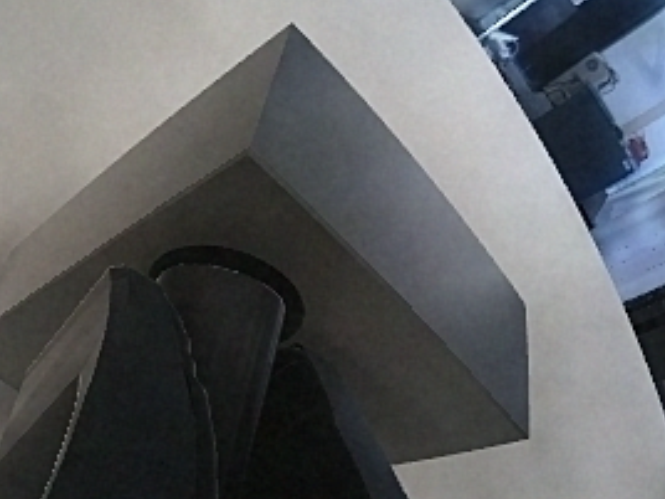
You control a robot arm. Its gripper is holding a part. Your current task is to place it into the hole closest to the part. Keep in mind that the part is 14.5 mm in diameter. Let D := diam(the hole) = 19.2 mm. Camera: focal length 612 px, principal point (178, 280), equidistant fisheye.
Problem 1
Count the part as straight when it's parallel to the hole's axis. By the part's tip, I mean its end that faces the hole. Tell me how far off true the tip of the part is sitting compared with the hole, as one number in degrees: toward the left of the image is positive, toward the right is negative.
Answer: 2.4°
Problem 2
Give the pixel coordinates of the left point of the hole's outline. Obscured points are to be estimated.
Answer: (147, 276)
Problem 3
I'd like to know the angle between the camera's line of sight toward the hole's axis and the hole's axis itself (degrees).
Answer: 54.6°
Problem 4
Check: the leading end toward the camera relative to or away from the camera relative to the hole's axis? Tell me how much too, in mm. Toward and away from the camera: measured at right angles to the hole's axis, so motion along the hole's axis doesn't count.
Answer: Toward, 4.9 mm
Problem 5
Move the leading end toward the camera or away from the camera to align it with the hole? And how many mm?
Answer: Away, 4.9 mm
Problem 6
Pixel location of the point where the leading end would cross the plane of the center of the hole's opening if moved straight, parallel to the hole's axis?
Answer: (228, 275)
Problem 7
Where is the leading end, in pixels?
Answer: (221, 296)
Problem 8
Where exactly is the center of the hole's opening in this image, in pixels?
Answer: (224, 301)
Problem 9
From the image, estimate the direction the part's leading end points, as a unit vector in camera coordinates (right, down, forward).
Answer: [0.27, -0.87, 0.42]
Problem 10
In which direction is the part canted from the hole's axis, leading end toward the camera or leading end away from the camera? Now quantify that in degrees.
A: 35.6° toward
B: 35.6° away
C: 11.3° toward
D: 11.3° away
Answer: C
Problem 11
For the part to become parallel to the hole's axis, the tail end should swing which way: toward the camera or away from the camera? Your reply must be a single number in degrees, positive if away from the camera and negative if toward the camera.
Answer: -11.3
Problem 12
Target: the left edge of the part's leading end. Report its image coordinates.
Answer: (157, 279)
